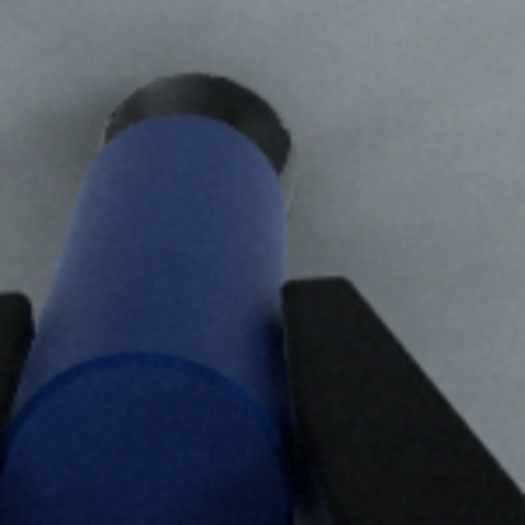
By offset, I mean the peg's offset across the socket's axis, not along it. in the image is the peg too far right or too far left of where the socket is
too far left
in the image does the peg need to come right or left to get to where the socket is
right
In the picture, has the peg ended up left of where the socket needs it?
Yes
